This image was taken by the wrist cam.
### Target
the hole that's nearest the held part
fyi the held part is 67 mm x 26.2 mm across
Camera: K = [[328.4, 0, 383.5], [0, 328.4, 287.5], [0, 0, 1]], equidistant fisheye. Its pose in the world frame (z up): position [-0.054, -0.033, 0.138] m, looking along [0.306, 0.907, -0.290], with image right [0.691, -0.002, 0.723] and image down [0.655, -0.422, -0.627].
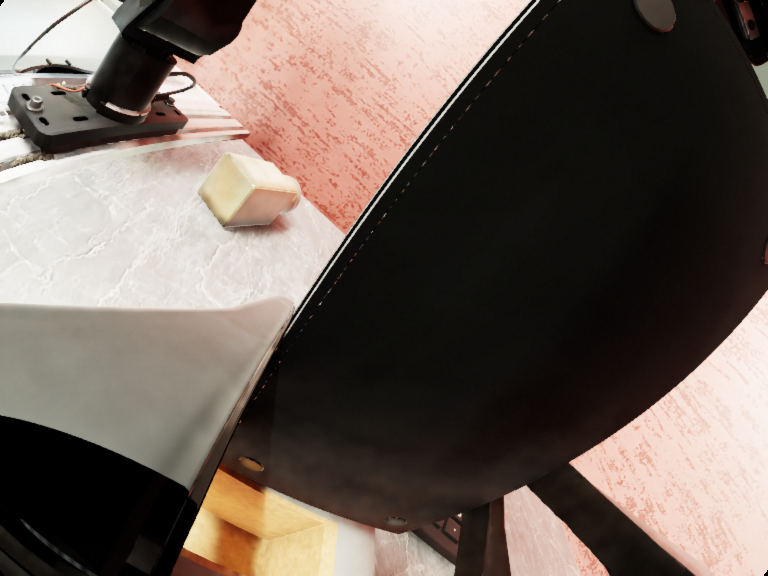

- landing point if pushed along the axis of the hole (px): [301, 481]
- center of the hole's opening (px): [224, 518]
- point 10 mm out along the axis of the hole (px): [240, 512]

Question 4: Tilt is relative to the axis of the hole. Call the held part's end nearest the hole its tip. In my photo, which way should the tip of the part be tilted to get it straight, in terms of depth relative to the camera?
Toward the camera

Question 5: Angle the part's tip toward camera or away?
toward

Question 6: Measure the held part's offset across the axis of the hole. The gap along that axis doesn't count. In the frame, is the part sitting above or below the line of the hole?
Above

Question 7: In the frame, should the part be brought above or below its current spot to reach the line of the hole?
Below

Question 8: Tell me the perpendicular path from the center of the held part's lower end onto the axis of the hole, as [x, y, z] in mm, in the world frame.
[-22.3, -26.1, 0.0]
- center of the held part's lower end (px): [319, 472]

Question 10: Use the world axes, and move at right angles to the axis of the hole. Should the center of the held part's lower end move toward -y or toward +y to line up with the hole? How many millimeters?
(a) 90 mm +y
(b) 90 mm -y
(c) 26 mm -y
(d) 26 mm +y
c

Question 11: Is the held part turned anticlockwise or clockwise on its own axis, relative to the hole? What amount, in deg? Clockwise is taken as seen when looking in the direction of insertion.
clockwise, 1.2 degrees
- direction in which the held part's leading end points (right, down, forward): [-0.57, 0.68, 0.47]

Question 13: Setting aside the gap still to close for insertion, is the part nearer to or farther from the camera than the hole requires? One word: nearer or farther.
farther

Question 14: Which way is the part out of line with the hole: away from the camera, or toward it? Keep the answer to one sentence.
It is out of line away from the camera.

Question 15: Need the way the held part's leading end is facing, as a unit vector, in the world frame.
[0.20, 0.14, -0.97]
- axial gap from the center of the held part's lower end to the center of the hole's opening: 10 mm
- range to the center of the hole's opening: 10.2 cm
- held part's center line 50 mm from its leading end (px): [416, 404]
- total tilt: 14.0 degrees
